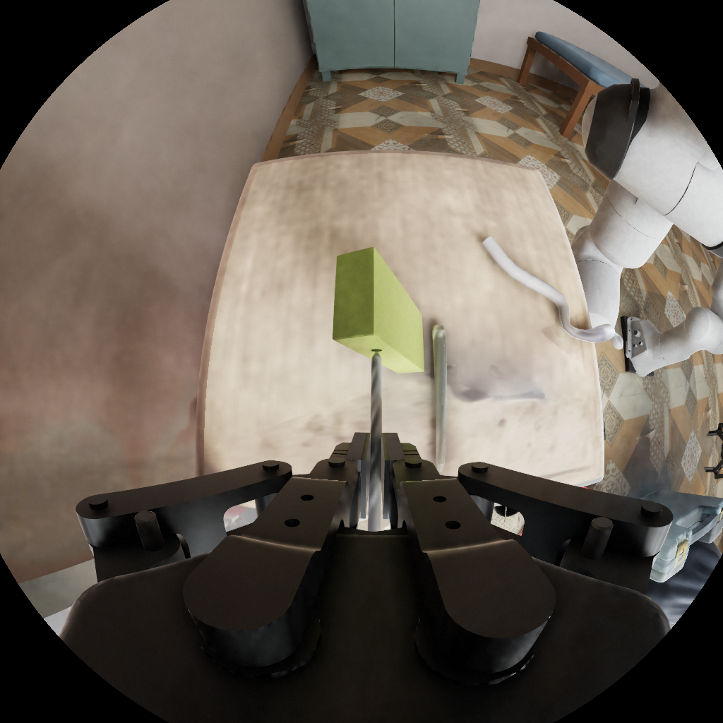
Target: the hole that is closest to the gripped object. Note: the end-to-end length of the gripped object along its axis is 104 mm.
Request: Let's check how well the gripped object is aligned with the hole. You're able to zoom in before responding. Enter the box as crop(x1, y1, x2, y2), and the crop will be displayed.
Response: crop(320, 320, 420, 420)
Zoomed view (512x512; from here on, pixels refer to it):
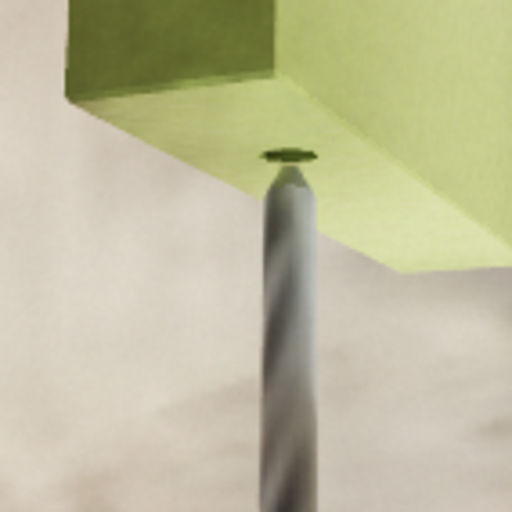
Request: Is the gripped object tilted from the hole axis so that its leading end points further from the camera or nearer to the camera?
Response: further
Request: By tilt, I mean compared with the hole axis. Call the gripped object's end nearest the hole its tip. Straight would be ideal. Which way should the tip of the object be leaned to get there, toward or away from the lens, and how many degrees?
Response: Toward the lens, 15°
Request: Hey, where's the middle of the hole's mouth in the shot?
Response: (288, 156)
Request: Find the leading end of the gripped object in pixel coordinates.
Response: (290, 169)
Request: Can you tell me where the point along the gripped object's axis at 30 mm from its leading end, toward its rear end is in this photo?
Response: (288, 460)
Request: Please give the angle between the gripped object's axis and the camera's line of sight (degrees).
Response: 62 degrees
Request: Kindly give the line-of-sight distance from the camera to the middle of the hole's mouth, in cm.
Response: 14.3 cm
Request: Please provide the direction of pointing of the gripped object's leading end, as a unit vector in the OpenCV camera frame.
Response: [0.03, -0.90, 0.44]
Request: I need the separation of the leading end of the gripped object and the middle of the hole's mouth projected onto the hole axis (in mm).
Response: 1.3 mm
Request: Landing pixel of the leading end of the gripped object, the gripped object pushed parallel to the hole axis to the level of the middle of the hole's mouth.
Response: (290, 156)
